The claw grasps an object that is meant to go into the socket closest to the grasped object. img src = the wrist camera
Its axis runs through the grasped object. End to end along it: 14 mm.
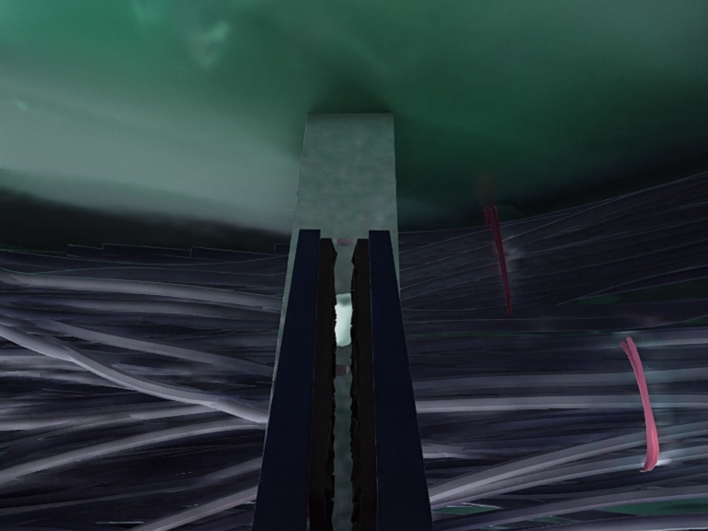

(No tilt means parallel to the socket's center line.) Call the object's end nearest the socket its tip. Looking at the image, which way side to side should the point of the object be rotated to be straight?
Right

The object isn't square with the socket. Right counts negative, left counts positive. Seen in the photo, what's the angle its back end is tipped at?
-4°

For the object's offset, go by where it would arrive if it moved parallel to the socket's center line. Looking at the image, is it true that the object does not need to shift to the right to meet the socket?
Yes
